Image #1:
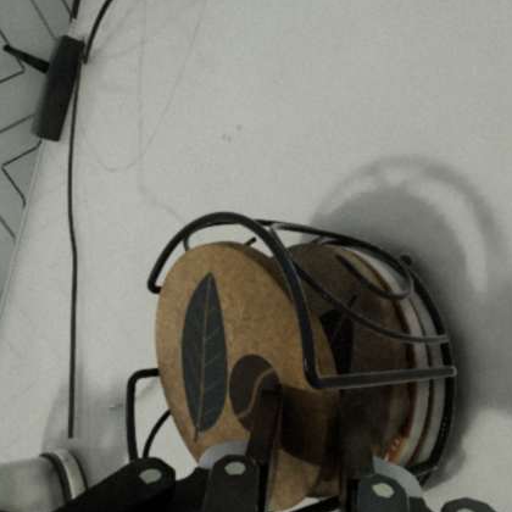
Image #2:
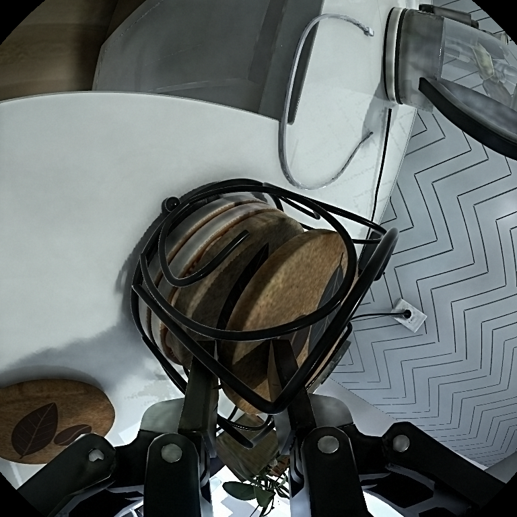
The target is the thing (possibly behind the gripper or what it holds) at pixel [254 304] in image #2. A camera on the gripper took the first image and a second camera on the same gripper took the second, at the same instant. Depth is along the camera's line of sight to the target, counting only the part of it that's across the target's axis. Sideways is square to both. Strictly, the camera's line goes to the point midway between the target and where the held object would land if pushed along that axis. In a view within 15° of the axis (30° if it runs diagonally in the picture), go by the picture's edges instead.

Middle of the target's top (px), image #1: (296,361)
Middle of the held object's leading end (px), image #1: (240,366)
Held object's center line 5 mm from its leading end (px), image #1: (230,371)
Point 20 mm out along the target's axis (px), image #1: (259,362)
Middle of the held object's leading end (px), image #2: (299,326)
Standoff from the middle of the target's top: 26 mm
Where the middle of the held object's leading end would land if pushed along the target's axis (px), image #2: (260,298)
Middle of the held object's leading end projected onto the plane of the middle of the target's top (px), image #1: (290,364)
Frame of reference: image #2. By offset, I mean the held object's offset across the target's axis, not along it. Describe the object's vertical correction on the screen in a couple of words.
Move it down
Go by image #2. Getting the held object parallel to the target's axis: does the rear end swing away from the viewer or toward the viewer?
Away
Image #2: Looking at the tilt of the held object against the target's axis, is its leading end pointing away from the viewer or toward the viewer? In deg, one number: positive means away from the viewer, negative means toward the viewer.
16
